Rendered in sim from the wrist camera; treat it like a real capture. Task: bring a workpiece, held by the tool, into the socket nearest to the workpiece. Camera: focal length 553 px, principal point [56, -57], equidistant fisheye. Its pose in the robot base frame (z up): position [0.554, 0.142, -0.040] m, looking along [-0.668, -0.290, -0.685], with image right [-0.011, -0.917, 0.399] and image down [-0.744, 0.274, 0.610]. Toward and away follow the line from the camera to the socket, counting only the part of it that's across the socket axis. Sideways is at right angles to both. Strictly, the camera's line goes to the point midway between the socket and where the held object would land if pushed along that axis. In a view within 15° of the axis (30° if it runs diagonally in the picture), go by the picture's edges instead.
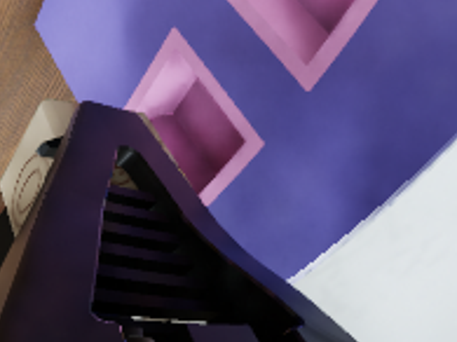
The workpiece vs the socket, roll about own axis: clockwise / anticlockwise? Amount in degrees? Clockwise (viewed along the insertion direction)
Anticlockwise, 10.9 degrees

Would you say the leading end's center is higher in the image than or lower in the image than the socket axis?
Lower

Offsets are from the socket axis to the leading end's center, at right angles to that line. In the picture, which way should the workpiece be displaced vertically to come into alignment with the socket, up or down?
Up

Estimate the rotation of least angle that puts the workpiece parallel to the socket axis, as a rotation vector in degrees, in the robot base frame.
[13, -5, 8]

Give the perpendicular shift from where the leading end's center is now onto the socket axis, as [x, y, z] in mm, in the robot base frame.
[6.6, -2.5, -11.3]

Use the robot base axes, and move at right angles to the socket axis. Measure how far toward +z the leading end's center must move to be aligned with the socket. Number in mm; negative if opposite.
-11.3
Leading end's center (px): [144, 196]
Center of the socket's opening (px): [180, 132]
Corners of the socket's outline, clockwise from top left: [175, 46], [246, 141], [183, 211], [127, 123]
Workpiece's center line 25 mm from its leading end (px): [53, 191]
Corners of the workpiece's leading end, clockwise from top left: [148, 112], [203, 198], [138, 279], [97, 193]
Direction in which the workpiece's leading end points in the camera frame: [0.88, 0.27, 0.40]
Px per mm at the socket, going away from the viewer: 2.6
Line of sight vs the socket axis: 48.7 degrees

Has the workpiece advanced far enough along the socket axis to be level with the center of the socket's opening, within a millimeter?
No
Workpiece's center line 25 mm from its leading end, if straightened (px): [55, 221]
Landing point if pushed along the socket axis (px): [189, 181]
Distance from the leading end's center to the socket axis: 13.4 mm
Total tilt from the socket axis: 16.0 degrees
